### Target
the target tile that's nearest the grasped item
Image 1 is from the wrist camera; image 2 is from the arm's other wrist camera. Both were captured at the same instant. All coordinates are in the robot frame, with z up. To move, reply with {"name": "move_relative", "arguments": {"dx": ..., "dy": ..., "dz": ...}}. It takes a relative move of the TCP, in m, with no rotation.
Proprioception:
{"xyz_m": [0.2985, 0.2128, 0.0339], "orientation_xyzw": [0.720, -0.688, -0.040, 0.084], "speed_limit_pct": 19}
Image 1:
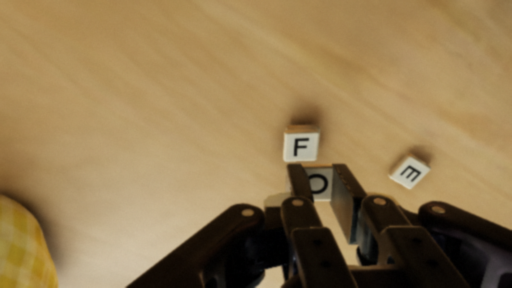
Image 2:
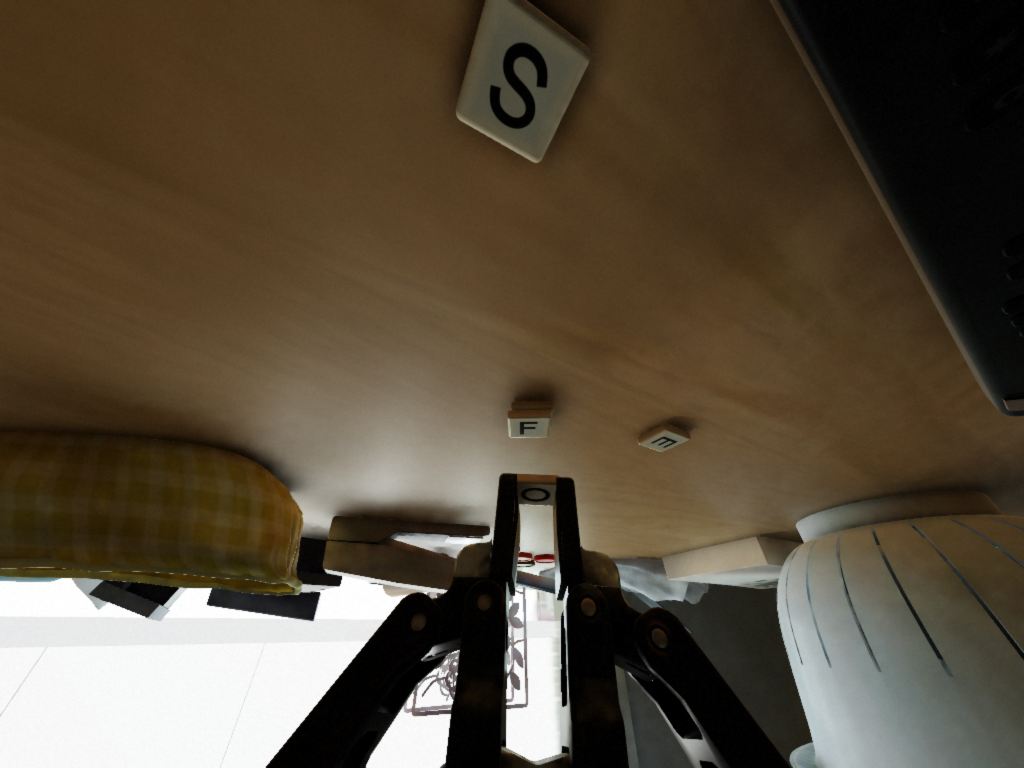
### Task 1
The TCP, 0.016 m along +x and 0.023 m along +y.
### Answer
{"name": "move_relative", "arguments": {"dx": 0.0160, "dy": 0.0230, "dz": 0.0000}}
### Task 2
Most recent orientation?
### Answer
[0.720, -0.688, -0.040, 0.084]
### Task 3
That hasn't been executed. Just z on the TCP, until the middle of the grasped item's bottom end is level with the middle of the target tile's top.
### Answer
{"name": "move_relative", "arguments": {"dx": 0.0000, "dy": 0.0000, "dz": -0.0243}}
